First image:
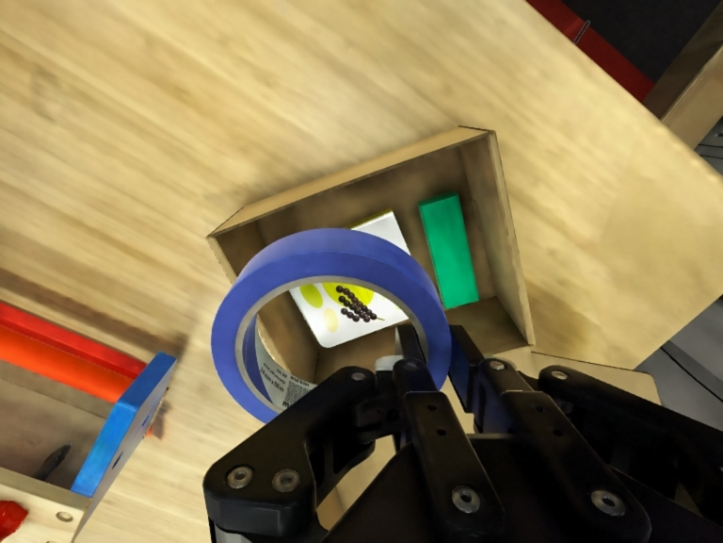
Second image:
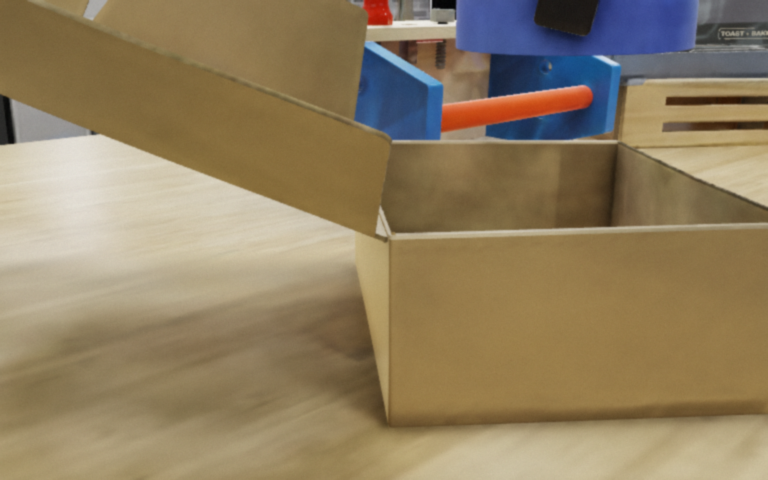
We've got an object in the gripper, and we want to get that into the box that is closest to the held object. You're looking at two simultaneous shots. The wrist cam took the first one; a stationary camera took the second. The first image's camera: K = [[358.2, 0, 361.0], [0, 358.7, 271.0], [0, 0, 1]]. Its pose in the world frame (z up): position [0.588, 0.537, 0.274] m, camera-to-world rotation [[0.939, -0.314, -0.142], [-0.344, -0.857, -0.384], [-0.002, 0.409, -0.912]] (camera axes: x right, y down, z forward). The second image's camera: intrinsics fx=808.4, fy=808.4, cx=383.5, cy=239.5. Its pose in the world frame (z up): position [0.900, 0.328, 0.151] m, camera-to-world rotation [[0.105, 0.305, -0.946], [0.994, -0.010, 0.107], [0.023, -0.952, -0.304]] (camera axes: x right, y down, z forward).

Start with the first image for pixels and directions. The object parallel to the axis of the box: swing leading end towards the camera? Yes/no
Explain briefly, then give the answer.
If it were straight, the object would be seen about 33° from end-on
It's seen about 36° from end-on
Its rear end leans 36 - 33 = 3° away from the camera, so its leading end points towards the camera
Answer: no
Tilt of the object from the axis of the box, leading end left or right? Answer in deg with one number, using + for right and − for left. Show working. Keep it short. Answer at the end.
Leading end at (335, 327)
20 mm back along its center line: (333, 354)
If it were straight, that would be at (332, 352)
The difference has a component of 0.2 px right
At about 2.28 px/mm, that's 0.2 / 2.28 = 0.1 mm
Its rear end leans asin(0.1 / 20) = 0° that way
Answer: 0
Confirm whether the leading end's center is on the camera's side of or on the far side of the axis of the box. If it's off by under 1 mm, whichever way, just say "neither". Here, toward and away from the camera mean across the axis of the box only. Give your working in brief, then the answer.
The first image: leading end at (335, 327), box at (383, 298)
The second image: leading end at (571, 46), box at (527, 177)
Let g be the gap along the axis, d the offset away from the first image's camera, and s the offset to the right in the first image
s ≈ -26.6 mm
In the first image it looks 11.6 mm out along the axis: 0.48 g + 0.87 d + 0.11 s = 11.6
In the second image it looks 59.3 mm out along the axis: 0.97 g + 0.01 d - 0.22 s = 59.3
Solving: g = 55.2 mm, d = -13.8 mm
Answer: camera's side
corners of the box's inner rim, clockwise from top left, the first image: (212, 235), (485, 133), (531, 352), (312, 413)
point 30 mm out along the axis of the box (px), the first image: (386, 323)
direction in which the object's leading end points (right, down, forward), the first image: [0.00, -0.45, 0.89]
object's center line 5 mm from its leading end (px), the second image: (572, 34)
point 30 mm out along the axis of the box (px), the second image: (532, 109)
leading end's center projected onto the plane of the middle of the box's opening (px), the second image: (560, 167)
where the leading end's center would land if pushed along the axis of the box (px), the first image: (341, 279)
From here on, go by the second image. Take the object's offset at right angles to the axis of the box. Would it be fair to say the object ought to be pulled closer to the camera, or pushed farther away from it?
pulled
